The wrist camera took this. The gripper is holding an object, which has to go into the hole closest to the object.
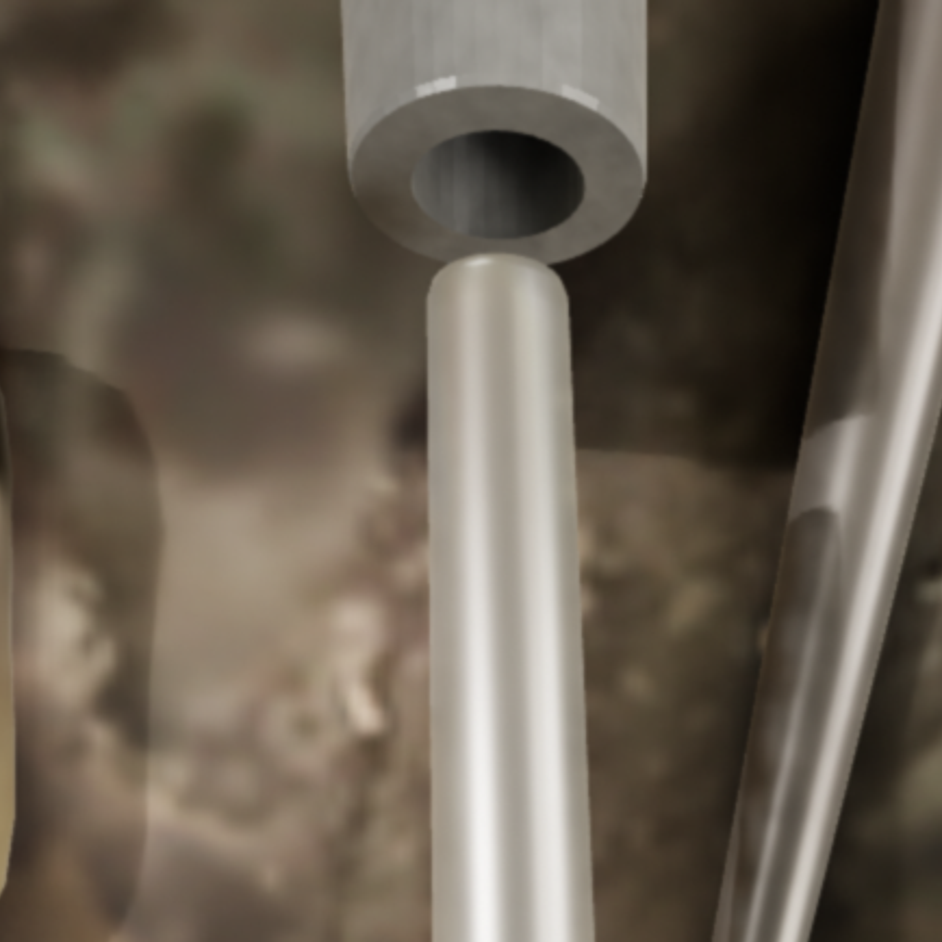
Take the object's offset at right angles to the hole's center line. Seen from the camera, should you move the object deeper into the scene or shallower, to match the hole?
Deeper

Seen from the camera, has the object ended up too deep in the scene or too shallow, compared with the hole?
Too shallow

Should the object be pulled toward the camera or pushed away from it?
pushed
